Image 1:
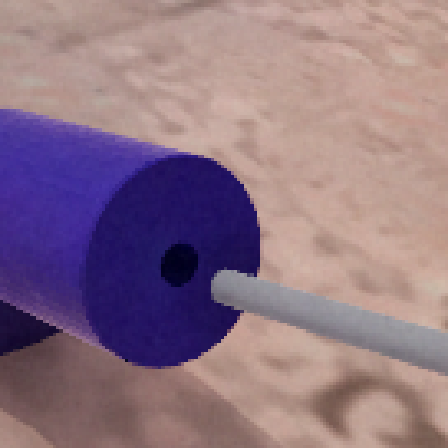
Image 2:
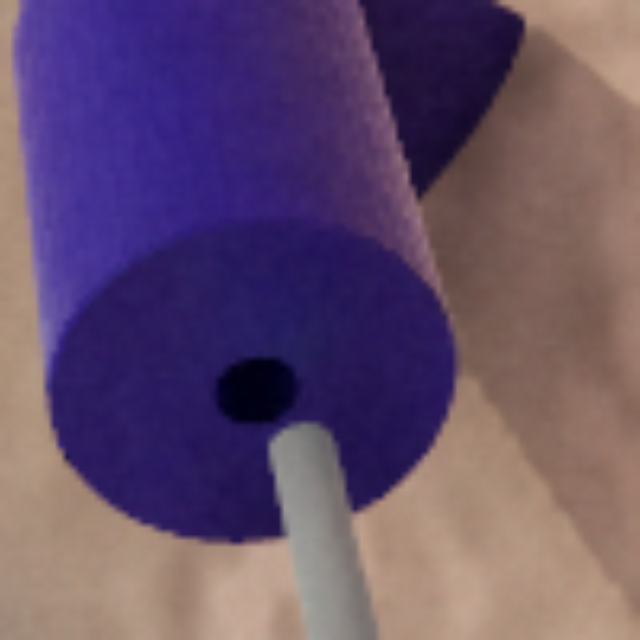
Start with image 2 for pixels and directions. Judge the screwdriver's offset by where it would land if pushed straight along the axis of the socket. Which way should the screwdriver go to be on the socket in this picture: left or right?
left
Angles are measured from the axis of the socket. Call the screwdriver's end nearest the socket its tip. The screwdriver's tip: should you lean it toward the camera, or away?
toward
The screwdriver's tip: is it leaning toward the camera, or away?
away
